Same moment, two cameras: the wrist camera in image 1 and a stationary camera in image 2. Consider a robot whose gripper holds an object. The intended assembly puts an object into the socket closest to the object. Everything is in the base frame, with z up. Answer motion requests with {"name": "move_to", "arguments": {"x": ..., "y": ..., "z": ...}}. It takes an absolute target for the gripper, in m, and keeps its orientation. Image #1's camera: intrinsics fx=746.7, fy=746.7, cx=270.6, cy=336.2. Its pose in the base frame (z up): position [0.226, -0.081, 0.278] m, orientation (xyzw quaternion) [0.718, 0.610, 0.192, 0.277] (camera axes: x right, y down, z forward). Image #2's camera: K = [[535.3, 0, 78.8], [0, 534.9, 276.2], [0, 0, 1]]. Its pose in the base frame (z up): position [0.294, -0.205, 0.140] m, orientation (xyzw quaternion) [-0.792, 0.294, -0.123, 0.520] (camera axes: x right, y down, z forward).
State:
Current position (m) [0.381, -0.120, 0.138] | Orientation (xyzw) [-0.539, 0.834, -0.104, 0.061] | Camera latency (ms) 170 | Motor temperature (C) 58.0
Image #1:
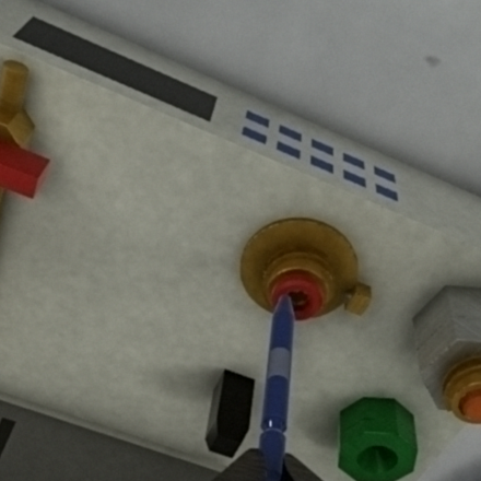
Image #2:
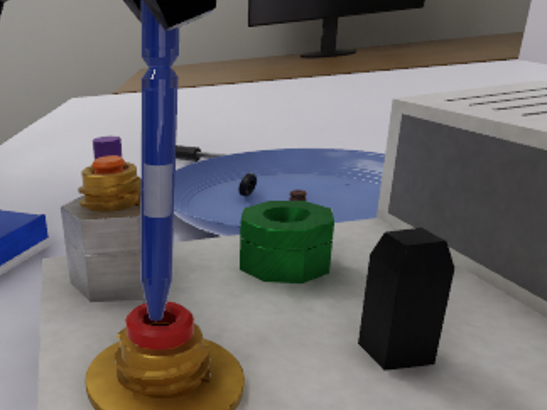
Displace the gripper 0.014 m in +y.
{"name": "move_to", "arguments": {"x": 0.381, "y": -0.106, "z": 0.138}}
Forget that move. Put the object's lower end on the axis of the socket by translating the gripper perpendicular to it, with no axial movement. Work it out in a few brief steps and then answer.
Now at [0.381, -0.120, 0.138]
Move by [0.004, 0.003, 0.000]
x: 0.381 + 0.004 = 0.385
y: -0.120 + 0.003 = -0.117
z: 0.138 + 0.000 = 0.138
So: {"name": "move_to", "arguments": {"x": 0.385, "y": -0.117, "z": 0.138}}
